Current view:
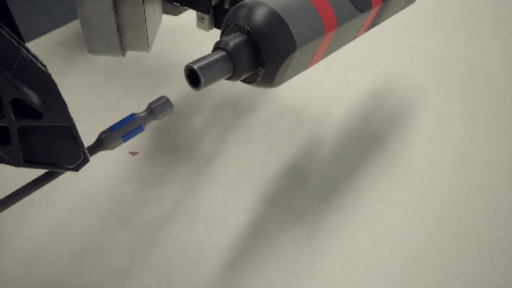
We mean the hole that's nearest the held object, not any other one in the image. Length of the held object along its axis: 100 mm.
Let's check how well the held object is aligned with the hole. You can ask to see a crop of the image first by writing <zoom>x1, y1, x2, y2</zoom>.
<zoom>110, 40, 220, 150</zoom>
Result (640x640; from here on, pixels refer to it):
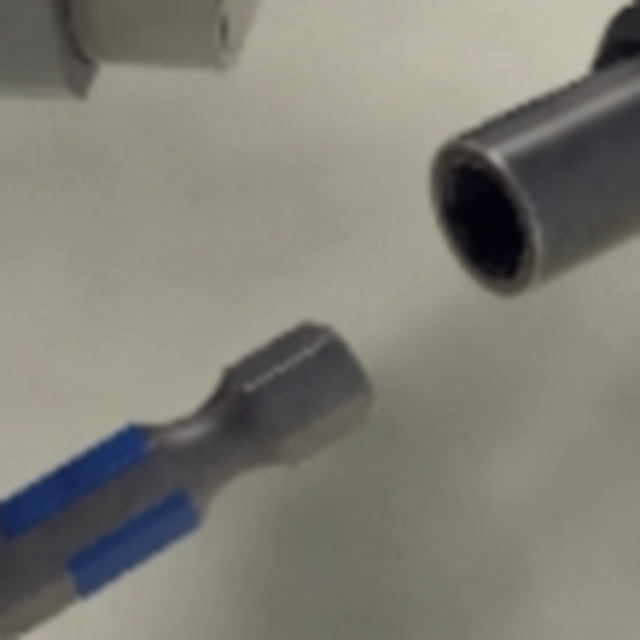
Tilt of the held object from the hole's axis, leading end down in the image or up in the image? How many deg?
up, 4.6°
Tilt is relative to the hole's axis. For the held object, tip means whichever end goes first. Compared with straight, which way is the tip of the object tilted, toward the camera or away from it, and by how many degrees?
Toward the camera, 18.2°
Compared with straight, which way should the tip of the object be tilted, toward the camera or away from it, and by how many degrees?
Away from the camera, 18.2°
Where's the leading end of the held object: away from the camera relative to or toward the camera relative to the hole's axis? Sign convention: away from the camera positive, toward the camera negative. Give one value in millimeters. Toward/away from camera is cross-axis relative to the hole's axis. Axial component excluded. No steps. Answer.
8.7
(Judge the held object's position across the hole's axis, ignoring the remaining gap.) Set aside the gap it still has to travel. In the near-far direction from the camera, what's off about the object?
It's too far from the camera.
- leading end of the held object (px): [351, 361]
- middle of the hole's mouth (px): [482, 221]
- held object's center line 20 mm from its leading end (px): [61, 539]
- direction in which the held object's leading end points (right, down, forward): [0.78, -0.55, 0.29]
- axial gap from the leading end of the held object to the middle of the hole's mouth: 7.6 mm
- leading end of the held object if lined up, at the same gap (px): [382, 270]
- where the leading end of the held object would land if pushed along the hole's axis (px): [447, 312]
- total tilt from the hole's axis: 18.7°
